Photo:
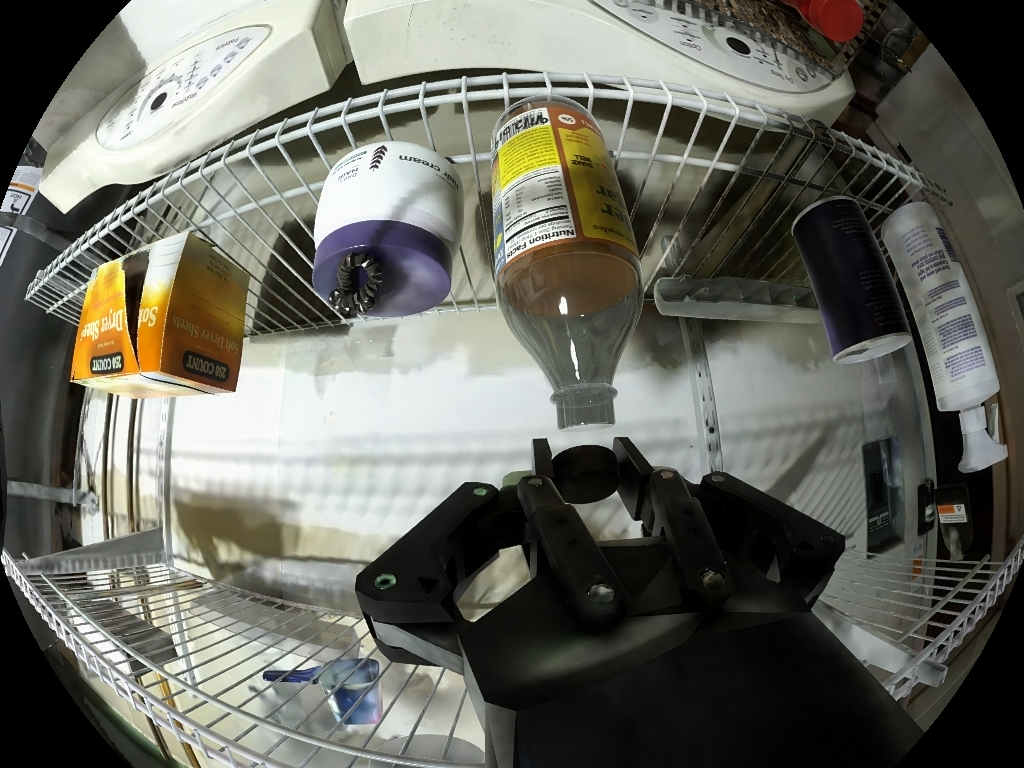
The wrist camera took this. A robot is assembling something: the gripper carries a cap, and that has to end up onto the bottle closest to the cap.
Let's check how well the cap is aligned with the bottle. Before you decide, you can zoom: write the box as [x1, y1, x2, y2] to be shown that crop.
[510, 400, 640, 530]
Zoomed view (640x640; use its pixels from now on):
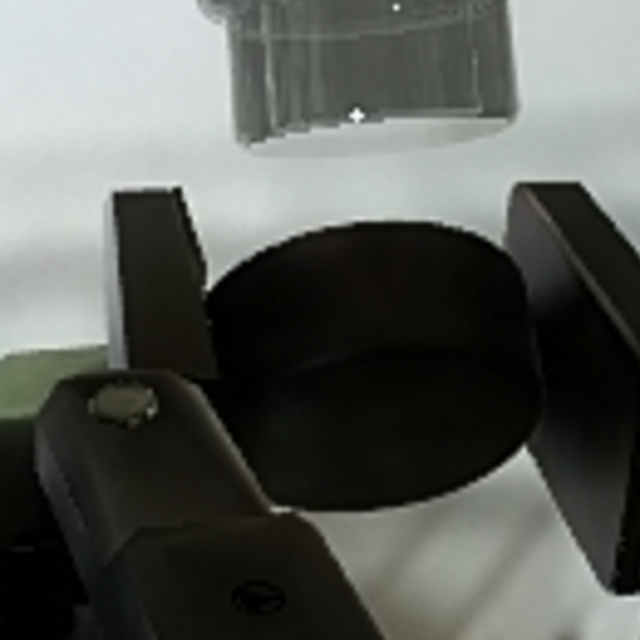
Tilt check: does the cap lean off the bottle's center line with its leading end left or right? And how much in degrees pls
left, 4 degrees
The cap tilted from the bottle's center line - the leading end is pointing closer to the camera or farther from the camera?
farther
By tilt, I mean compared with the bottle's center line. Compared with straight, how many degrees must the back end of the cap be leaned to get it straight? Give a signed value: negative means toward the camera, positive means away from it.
+30°
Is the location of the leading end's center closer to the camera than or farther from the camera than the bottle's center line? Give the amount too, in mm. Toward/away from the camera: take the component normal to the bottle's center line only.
Can't tell exactly from this view: probably between 3 mm farther and 17 mm farther. I'd look again from closer, or from another side.
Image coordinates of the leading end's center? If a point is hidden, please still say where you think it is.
(359, 316)
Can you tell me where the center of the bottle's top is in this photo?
(376, 140)
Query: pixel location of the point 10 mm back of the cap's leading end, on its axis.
(373, 413)
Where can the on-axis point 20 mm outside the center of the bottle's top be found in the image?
(392, 376)
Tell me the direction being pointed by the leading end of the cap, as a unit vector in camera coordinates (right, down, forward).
[-0.01, -0.70, 0.71]
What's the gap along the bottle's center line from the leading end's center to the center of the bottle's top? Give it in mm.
14 mm
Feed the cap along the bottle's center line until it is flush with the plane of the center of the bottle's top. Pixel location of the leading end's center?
(348, 156)
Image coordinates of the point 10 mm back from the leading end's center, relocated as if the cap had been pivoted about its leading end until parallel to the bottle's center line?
(366, 428)
